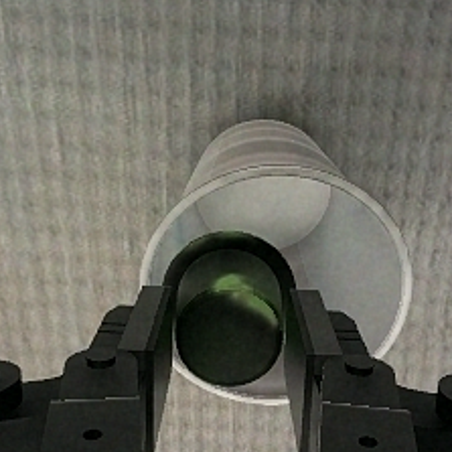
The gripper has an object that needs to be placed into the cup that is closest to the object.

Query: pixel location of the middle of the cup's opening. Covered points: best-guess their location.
(275, 296)
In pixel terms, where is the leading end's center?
(229, 295)
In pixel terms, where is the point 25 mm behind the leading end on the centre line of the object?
(229, 333)
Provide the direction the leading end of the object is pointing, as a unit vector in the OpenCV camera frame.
[-0.01, -0.26, 0.96]
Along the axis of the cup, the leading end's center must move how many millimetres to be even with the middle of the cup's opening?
8.4 mm
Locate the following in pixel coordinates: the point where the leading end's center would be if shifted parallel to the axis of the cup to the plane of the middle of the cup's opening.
(228, 279)
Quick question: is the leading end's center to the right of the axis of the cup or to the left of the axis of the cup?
left
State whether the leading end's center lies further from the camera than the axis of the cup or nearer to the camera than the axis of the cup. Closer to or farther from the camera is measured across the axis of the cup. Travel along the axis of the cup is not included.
nearer
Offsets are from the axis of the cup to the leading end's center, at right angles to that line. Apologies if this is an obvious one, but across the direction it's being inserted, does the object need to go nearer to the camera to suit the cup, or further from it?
further
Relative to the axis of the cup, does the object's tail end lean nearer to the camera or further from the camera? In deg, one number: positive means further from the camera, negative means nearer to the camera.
-10
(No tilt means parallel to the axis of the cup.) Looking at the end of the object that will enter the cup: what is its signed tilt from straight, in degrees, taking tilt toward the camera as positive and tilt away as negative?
-10°
